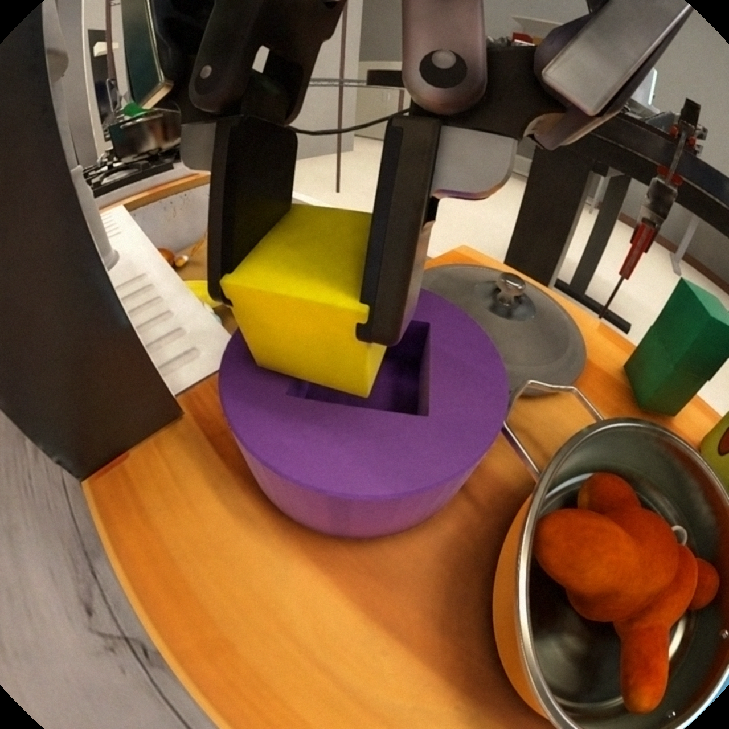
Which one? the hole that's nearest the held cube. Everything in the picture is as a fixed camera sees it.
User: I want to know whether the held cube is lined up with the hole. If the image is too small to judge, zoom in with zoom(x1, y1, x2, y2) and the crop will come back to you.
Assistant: zoom(60, 90, 440, 470)
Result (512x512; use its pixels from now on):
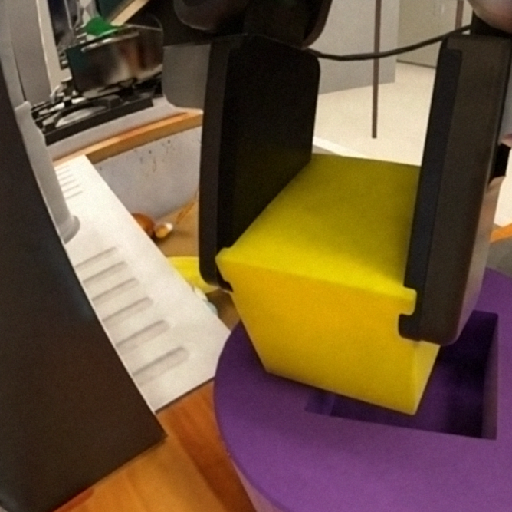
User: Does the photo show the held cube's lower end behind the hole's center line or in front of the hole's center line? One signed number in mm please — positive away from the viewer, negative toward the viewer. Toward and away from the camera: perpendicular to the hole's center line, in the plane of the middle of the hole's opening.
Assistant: 3.3
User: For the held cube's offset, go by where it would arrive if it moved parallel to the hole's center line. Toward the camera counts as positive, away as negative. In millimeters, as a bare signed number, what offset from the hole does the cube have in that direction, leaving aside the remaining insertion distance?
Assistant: -3.3
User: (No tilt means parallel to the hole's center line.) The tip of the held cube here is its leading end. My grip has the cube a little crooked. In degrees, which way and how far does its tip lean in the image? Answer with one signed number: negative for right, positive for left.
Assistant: -4°
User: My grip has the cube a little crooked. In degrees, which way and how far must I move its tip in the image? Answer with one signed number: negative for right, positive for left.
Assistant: 4°
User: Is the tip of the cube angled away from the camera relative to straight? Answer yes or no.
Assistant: yes
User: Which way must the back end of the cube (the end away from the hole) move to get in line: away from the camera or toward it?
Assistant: Away from the camera
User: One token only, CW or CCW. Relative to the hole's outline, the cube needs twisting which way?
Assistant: CCW
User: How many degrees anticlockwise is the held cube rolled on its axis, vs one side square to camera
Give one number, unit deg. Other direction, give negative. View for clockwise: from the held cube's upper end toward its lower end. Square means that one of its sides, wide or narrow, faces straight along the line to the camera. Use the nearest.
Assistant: -28
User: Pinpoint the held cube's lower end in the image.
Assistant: (366, 329)
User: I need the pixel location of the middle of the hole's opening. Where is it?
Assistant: (412, 356)
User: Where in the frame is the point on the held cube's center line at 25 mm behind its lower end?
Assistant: (352, 226)
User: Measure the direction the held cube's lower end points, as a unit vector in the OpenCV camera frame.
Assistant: [0.01, 0.55, 0.84]
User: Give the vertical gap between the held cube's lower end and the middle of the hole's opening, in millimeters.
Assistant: 3.4 mm
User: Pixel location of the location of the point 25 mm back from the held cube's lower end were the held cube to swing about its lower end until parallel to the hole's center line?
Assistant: (366, 211)
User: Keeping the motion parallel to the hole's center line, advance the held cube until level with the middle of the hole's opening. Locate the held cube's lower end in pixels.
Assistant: (366, 342)
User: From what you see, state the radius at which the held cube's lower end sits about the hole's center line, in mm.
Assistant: 9.6 mm
